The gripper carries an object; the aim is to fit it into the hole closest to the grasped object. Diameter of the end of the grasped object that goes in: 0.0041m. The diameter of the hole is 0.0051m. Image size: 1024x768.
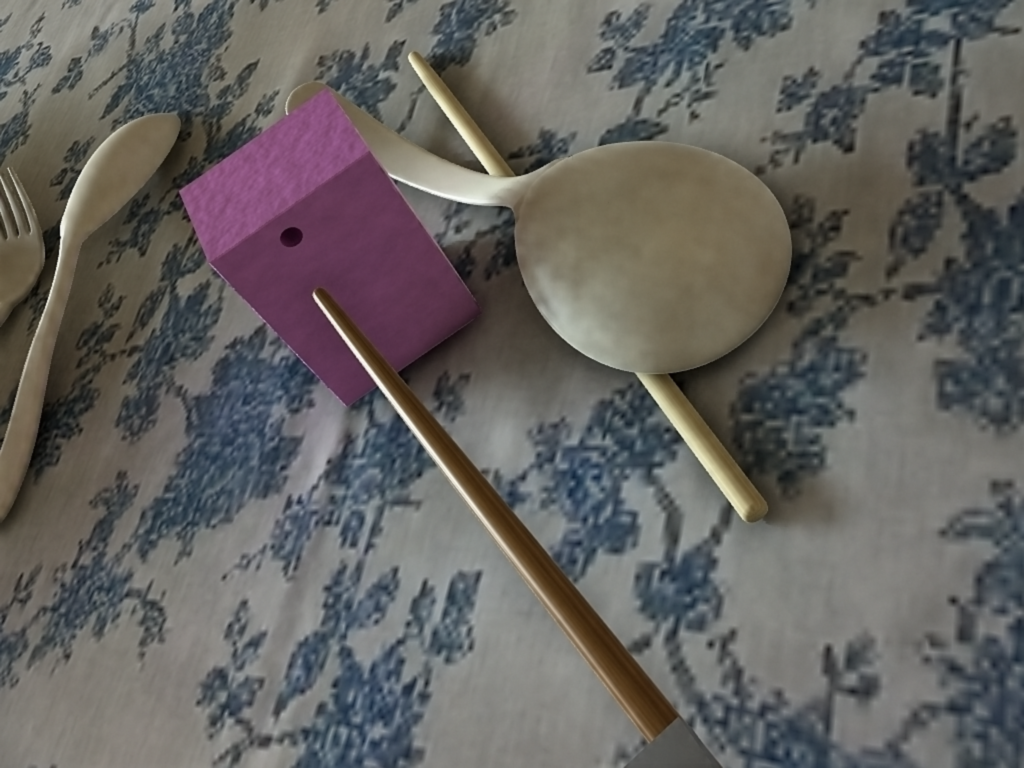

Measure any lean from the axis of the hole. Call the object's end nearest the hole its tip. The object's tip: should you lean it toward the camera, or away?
away
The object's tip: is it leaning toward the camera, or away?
toward
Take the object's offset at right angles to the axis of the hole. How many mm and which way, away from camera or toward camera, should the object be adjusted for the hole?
3.0 mm away from the camera.
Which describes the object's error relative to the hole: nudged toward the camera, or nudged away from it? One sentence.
It's nudged toward the camera.
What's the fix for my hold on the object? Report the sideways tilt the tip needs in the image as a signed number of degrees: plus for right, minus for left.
8°
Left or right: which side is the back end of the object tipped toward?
Right
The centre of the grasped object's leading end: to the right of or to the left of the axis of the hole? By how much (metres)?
0.0003 m left
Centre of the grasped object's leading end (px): (317, 291)
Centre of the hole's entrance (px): (291, 237)
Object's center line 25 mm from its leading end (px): (376, 365)
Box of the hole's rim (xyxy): [279, 227, 302, 247]
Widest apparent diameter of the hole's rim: 23 px
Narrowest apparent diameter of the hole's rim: 19 px
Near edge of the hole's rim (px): (286, 228)
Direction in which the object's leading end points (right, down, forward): [-0.54, -0.61, 0.58]
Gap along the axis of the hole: 0.0248 m
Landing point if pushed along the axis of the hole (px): (284, 227)
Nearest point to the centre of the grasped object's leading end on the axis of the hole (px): (324, 301)
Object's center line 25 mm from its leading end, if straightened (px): (356, 366)
